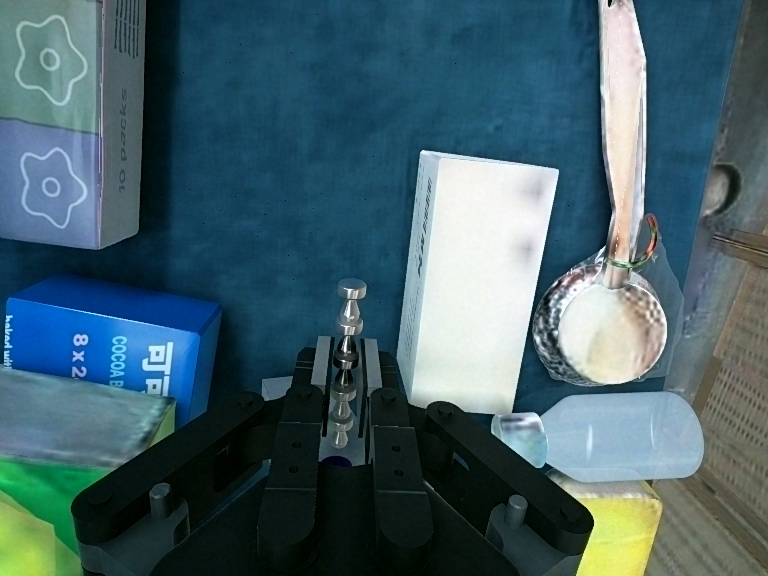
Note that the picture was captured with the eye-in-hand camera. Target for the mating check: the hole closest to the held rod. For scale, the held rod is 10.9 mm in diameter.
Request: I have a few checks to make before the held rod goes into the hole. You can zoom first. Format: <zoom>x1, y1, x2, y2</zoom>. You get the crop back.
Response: <zoom>260, 330, 430, 500</zoom>
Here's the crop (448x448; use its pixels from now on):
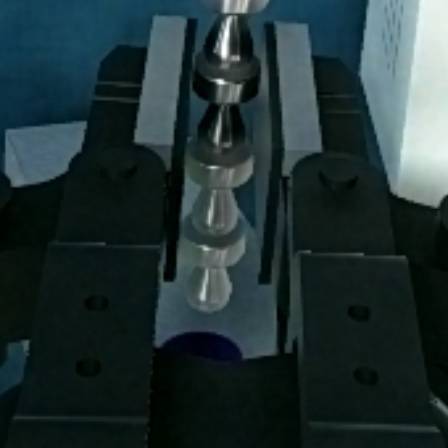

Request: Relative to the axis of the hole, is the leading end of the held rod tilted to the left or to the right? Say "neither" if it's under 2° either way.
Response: neither

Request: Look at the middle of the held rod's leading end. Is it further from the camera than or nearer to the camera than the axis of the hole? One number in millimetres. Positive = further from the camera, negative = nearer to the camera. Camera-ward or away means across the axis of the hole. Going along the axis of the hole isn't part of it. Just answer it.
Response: -3.7

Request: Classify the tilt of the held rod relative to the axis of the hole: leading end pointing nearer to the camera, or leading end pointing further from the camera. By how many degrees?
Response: Further, 8°

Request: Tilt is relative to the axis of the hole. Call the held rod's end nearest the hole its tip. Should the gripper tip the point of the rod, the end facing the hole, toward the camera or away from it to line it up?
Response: Toward the camera

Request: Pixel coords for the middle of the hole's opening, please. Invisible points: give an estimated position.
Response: (199, 356)

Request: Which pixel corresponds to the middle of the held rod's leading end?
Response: (207, 301)

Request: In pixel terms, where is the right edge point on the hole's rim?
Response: (239, 358)

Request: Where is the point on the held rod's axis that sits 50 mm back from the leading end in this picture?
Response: (228, 46)

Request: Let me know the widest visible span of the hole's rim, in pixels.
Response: 80 px

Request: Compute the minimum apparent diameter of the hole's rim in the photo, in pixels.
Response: 49 px

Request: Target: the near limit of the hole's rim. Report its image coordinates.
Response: (198, 382)

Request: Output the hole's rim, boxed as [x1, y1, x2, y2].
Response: [159, 333, 239, 382]

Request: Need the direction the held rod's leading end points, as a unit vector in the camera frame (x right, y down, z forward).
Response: [-0.10, 0.91, 0.40]

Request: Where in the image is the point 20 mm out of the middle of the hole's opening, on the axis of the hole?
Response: (206, 255)

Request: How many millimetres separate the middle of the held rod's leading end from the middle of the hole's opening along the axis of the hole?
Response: 13.6 mm

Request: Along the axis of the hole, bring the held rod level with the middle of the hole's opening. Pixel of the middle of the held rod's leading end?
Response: (202, 370)
